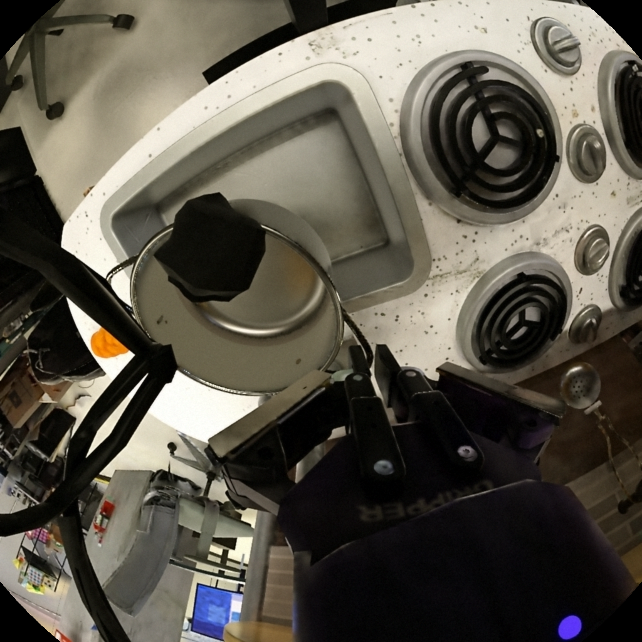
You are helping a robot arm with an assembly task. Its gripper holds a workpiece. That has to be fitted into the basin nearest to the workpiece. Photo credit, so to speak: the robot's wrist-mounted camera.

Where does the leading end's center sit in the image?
(252, 273)
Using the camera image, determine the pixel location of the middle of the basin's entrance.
(243, 238)
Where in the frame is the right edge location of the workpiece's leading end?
(323, 274)
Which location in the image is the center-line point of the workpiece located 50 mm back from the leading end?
(233, 315)
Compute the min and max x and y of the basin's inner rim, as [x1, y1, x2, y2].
[105, 74, 418, 353]
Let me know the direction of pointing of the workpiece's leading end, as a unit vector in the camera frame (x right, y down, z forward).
[0.04, -0.63, 0.78]
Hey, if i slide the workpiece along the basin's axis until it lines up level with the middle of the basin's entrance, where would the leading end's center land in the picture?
(257, 265)
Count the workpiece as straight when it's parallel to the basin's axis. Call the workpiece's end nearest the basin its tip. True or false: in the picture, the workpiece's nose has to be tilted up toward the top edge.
False
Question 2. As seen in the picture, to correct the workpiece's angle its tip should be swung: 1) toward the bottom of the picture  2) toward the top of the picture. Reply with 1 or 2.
1
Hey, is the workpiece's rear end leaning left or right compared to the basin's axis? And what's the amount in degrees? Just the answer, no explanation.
right, 0.5°
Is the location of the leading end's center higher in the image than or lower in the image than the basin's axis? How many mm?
lower, 22.4 mm
